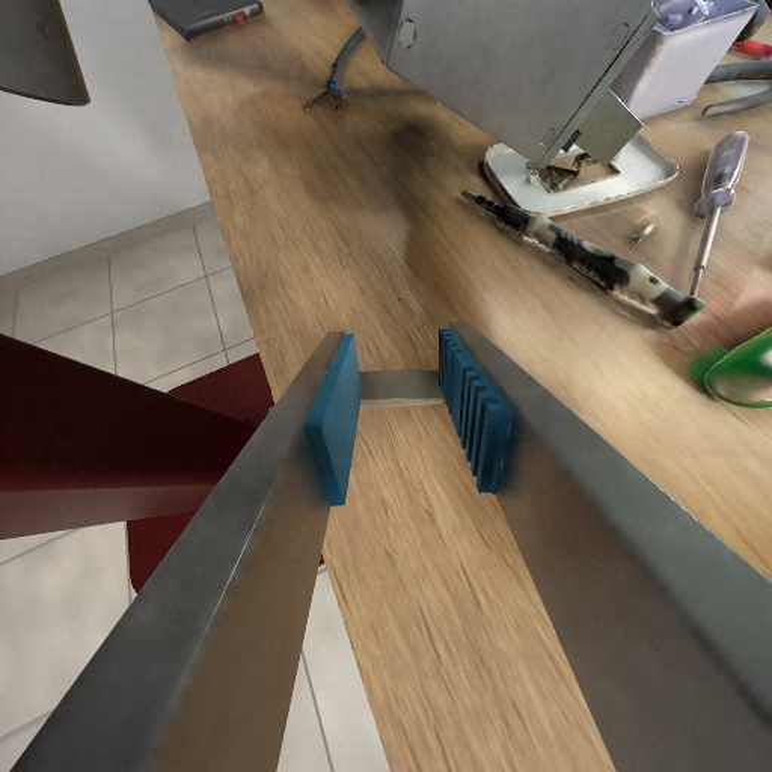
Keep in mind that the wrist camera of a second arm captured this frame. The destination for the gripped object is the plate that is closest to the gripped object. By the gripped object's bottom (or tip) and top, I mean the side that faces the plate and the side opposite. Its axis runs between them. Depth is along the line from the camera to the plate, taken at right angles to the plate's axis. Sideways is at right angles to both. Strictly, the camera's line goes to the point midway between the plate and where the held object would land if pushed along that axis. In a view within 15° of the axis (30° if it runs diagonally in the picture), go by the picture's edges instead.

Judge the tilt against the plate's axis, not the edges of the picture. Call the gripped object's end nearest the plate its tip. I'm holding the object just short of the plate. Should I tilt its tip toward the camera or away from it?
Toward the camera.

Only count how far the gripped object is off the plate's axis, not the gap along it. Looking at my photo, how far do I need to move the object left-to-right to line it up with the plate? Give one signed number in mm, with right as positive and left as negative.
-8 mm

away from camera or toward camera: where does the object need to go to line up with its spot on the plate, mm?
away from camera, 17 mm

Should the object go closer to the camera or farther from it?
Farther

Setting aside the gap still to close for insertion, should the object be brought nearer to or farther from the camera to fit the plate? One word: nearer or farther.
farther

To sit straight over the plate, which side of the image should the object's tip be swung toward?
Left

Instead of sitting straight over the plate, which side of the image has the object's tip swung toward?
Right

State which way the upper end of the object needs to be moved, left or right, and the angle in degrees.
Right, 7 degrees
